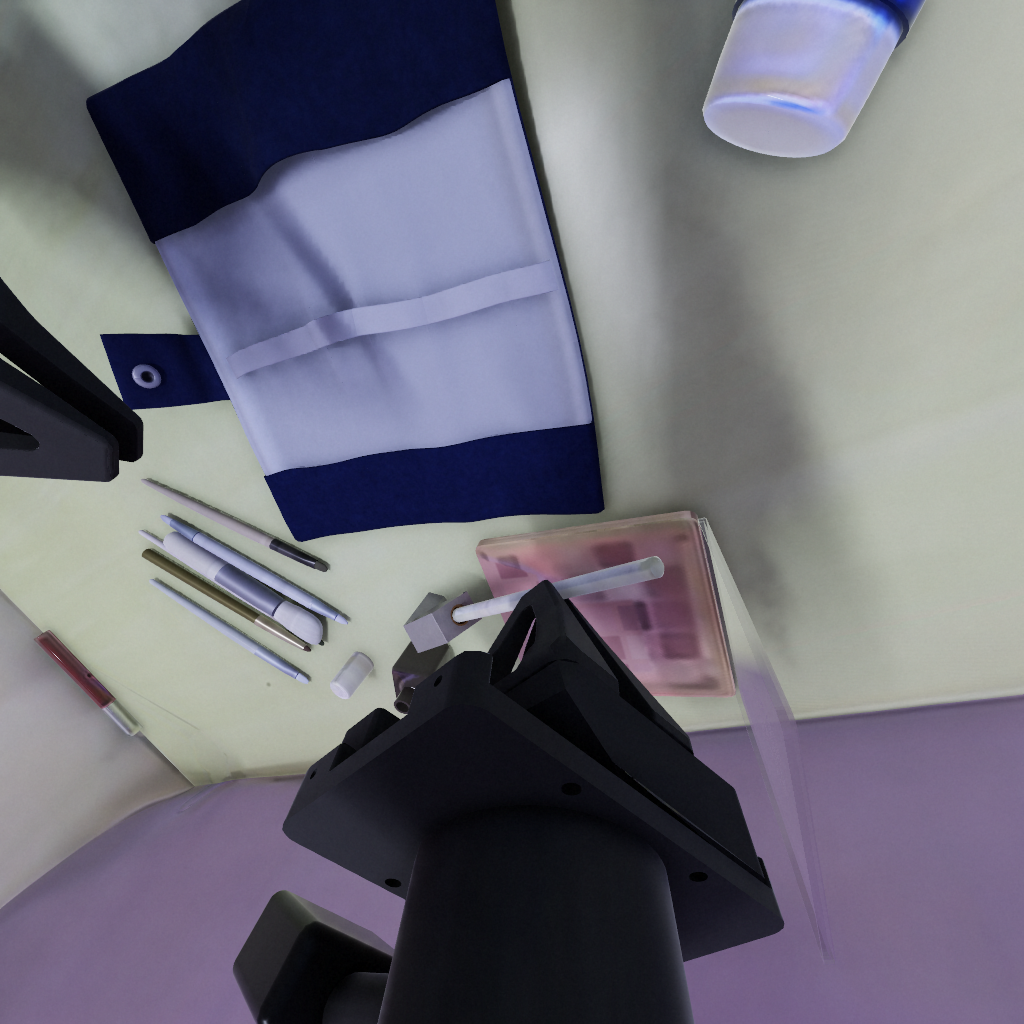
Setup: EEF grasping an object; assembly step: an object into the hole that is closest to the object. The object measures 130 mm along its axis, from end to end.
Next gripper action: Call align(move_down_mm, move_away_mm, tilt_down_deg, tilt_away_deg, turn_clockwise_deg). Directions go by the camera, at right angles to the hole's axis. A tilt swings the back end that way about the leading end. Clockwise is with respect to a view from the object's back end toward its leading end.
align(0.3, 1.8, -4, 1, 0)
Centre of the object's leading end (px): (457, 615)
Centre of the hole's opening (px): (460, 614)
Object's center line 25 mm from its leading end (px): (483, 609)
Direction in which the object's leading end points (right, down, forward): [-0.58, 0.28, 0.77]
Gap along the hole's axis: 0.4 mm
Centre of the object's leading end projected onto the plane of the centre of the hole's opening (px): (457, 615)
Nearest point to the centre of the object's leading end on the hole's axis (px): (460, 614)
